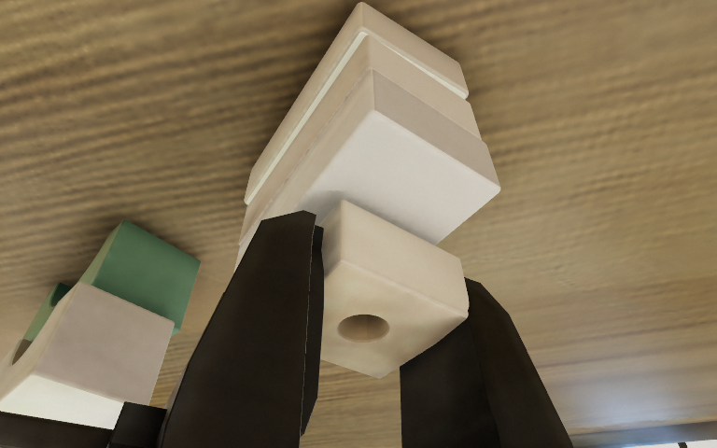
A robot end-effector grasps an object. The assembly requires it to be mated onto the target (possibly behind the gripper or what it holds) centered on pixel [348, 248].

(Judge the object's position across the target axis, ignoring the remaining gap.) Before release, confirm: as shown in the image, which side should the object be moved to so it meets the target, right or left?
Left
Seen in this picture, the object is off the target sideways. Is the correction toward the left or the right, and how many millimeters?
Toward the left, 3.0 mm
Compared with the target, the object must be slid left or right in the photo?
Left
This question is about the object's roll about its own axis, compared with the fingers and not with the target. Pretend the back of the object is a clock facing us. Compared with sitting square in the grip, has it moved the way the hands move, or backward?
It has moved the way the hands move, 8°.
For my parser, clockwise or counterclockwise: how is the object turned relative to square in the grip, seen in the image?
clockwise
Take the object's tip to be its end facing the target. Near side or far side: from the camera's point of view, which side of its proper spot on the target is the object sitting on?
Far side
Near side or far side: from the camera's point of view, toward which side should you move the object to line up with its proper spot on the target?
Near side
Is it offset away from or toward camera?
Away
